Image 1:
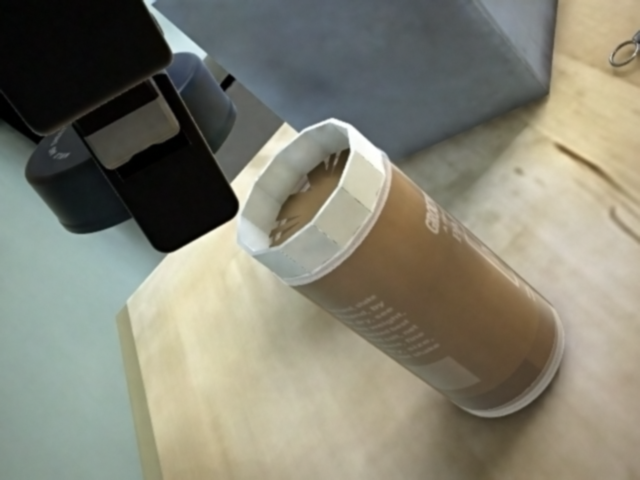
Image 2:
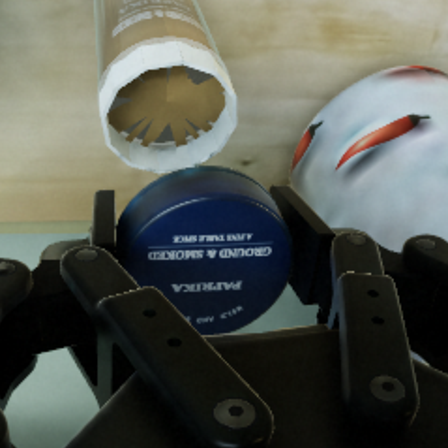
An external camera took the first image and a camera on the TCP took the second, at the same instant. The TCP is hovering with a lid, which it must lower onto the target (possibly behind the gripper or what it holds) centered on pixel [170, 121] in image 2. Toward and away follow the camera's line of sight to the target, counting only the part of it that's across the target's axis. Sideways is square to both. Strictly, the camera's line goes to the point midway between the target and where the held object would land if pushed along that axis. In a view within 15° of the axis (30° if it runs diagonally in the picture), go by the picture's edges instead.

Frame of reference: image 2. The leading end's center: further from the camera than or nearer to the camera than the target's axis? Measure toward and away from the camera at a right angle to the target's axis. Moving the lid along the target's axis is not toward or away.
Further

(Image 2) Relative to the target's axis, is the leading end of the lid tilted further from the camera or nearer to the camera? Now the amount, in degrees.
15 degrees further

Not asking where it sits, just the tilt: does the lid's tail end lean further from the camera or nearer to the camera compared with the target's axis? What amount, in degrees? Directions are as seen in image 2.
15 degrees nearer
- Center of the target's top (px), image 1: (292, 185)
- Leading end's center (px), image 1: (148, 163)
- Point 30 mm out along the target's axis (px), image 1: (211, 118)
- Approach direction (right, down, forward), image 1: [0.68, 0.53, 0.50]
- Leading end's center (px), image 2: (198, 243)
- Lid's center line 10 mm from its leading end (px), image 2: (204, 262)
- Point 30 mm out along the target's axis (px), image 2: (185, 184)
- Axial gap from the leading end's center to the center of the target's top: 36.4 mm
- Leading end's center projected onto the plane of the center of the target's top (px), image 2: (181, 163)
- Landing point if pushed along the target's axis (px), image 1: (253, 241)
